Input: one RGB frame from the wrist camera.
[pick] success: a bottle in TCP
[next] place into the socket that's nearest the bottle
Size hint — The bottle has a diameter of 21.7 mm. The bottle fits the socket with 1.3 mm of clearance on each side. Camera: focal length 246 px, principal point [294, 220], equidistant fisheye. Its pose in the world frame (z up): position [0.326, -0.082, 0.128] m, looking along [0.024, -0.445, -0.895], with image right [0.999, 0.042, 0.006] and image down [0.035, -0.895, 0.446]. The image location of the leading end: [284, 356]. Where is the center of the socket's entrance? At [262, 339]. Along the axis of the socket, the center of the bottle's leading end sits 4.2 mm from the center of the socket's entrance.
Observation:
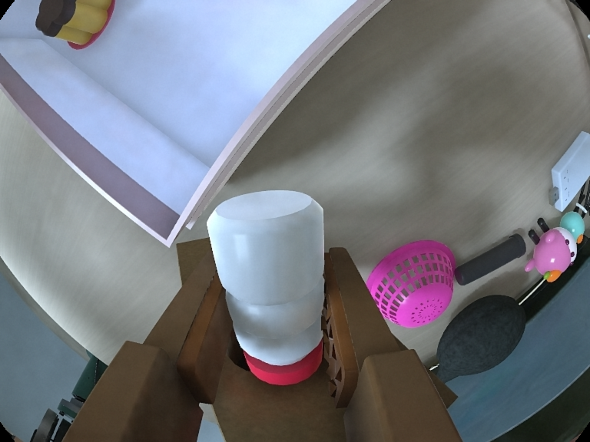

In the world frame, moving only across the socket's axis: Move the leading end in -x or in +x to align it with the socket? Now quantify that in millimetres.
-x, 7.0 mm

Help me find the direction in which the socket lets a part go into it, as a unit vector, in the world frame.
[0.00, -1.00, 0.00]

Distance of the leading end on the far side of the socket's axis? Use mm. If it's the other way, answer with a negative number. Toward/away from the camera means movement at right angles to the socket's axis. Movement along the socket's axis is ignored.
-9.0

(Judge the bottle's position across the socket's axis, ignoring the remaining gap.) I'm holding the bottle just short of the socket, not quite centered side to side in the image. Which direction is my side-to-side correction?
Leftward.

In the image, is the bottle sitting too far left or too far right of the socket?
Right

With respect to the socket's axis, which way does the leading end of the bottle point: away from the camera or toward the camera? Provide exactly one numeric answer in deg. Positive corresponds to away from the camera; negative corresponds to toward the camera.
-5.7

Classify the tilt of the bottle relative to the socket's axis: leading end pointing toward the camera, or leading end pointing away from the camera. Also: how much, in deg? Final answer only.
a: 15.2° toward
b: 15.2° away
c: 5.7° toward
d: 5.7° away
c

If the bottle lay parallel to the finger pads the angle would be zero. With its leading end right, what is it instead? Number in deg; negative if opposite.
3.8

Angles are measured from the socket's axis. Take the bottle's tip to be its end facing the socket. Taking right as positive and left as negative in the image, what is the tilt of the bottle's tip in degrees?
5.8°

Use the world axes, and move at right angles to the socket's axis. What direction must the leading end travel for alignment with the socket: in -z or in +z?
-z

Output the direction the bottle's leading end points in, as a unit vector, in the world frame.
[0.11, -0.99, 0.09]
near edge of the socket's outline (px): [263, 373]
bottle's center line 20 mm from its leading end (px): [276, 303]
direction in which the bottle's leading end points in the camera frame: [0.07, 0.93, 0.36]
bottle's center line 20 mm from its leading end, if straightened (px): [285, 309]
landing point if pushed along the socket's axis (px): [284, 363]
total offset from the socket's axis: 11.0 mm
